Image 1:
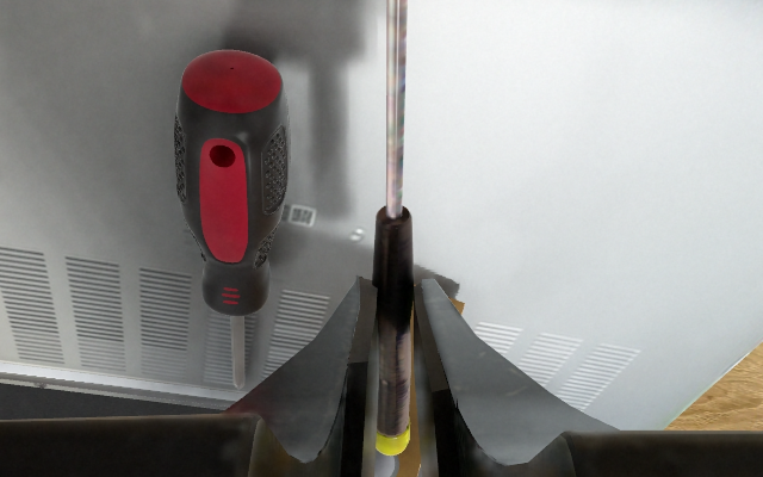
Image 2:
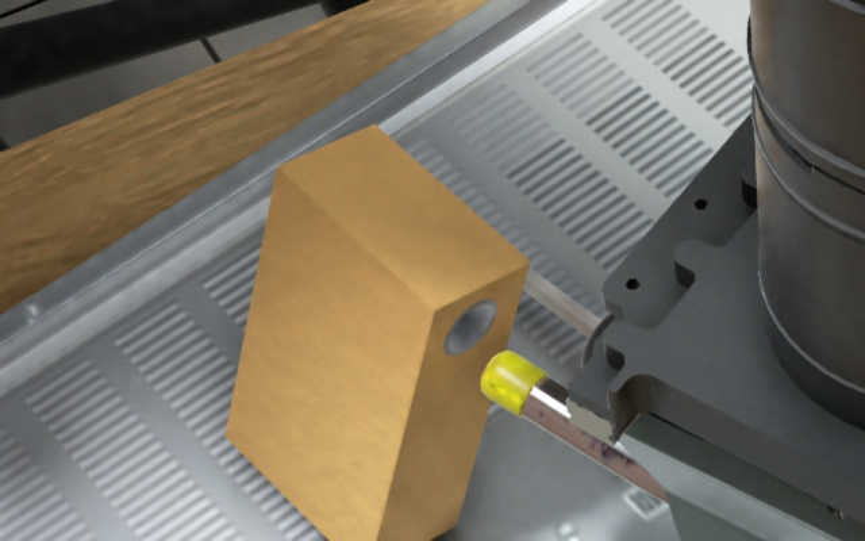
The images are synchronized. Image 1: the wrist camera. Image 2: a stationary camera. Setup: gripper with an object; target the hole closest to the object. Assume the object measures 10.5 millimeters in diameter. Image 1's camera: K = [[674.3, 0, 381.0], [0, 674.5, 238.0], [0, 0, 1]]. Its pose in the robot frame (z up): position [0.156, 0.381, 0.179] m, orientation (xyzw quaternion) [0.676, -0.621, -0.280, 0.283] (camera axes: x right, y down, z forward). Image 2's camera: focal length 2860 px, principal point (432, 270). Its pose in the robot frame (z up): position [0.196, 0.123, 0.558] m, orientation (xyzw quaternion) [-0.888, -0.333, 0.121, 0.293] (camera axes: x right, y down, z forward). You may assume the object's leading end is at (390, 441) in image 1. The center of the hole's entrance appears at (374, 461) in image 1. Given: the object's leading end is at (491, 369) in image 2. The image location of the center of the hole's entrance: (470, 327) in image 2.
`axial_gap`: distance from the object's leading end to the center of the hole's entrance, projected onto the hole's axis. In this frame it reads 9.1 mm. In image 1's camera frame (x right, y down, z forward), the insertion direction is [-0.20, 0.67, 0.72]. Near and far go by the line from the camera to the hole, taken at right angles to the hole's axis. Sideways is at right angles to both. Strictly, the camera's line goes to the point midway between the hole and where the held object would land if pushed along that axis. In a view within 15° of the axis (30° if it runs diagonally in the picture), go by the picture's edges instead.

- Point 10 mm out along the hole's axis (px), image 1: (382, 446)
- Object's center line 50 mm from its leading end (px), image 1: (392, 331)
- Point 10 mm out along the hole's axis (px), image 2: (504, 358)
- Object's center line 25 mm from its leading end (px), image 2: (594, 433)
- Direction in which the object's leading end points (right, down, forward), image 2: [-0.80, -0.49, 0.35]
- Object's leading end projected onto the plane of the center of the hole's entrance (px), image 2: (461, 341)
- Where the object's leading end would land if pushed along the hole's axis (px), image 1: (383, 455)
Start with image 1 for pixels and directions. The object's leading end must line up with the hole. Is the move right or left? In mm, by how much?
Left, 1.5 mm
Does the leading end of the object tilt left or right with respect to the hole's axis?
Right
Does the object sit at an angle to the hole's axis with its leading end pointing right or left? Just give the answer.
Right
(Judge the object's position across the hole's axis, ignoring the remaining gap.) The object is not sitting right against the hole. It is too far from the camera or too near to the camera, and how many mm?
Too far from the camera, by 3.1 mm.
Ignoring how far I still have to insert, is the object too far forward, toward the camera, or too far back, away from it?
It's too far back.
